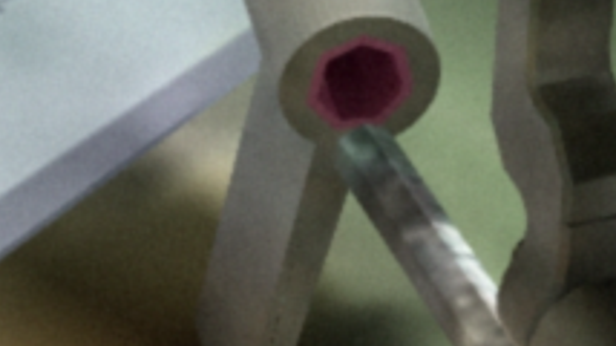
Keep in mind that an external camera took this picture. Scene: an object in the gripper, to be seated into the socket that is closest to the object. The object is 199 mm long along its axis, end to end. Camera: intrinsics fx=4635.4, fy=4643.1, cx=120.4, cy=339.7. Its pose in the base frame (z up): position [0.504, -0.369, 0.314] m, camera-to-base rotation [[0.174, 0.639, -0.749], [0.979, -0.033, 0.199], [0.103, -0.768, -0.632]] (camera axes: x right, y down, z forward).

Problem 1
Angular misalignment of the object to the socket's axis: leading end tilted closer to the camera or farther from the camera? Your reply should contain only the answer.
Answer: closer
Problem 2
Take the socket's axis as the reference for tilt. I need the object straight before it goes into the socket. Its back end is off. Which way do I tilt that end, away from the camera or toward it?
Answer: Toward the camera.
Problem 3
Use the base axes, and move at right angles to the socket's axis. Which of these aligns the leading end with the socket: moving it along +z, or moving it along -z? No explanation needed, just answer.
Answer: +z
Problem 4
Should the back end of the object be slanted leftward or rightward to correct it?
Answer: It should be slanted leftward.
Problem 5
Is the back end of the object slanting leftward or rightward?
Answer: It slants rightward.
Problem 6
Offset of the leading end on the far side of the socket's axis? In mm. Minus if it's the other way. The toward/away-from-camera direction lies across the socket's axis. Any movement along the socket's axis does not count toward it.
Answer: +3.9
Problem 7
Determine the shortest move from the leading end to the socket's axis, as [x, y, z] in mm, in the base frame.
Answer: [0.0, 0.2, 4.3]
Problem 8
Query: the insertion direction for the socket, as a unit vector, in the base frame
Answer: [-1.00, 0.00, 0.00]
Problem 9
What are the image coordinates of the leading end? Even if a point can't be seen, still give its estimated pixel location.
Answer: (362, 149)
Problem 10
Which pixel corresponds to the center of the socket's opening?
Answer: (359, 83)
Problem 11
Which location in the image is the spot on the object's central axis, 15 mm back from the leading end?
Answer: (418, 242)
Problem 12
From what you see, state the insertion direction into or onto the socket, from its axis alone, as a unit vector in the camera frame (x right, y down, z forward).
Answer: [-0.17, -0.64, 0.75]
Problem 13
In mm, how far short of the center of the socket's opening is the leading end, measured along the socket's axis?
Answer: 5.0 mm
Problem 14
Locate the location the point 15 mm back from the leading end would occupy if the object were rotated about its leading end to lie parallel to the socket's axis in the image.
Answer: (396, 245)
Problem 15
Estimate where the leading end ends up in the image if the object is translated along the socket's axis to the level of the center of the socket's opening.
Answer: (352, 118)
